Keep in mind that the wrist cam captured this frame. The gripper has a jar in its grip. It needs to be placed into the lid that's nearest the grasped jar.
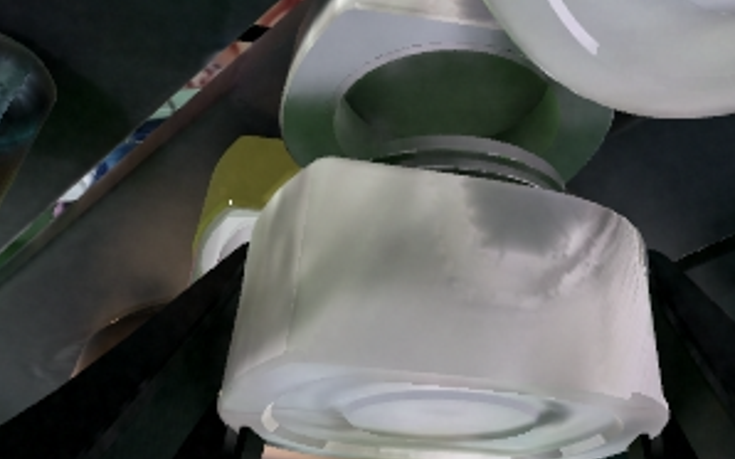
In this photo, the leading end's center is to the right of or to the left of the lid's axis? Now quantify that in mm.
left, 0.4 mm
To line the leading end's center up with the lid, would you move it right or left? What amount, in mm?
right, 0.4 mm
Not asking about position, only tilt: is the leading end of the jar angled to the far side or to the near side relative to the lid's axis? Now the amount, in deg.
near side, 5 deg
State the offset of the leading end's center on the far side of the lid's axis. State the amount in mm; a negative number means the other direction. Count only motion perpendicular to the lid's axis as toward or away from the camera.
0.1
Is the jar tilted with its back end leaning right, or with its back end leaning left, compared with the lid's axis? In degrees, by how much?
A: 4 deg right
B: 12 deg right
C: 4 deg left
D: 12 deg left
C
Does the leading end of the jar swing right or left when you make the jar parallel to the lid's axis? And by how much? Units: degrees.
left, 4 deg
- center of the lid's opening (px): (448, 128)
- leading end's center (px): (448, 196)
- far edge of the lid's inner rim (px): (450, 191)
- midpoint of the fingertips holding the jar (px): (445, 287)
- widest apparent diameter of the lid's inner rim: 227 px
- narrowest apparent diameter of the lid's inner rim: 139 px
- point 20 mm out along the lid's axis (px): (453, 242)
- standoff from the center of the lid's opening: 12.6 mm
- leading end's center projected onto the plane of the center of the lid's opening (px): (446, 129)
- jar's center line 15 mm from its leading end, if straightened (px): (452, 296)
